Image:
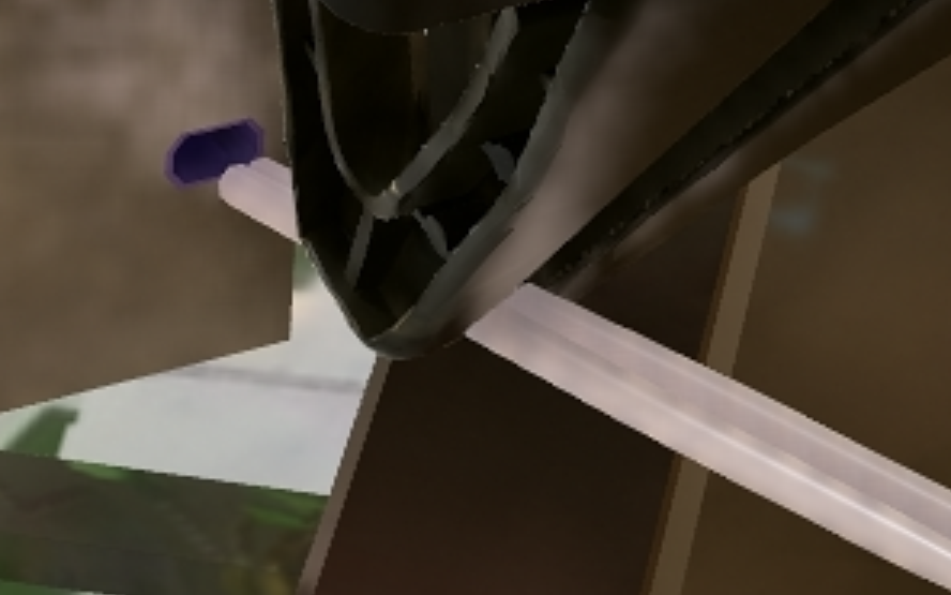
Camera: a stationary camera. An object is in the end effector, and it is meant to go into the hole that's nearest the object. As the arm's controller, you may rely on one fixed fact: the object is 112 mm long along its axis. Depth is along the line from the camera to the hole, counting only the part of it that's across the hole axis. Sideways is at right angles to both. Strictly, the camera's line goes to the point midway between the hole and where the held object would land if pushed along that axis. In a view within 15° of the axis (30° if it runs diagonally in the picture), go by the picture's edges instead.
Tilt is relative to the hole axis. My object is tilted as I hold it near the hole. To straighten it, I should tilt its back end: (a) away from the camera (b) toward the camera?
a
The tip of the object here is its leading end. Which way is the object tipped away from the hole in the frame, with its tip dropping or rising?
dropping
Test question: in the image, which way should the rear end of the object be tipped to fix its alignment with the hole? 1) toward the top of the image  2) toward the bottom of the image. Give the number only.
2
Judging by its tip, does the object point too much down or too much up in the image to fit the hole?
down
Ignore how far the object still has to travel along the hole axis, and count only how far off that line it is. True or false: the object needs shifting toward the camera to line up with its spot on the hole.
True
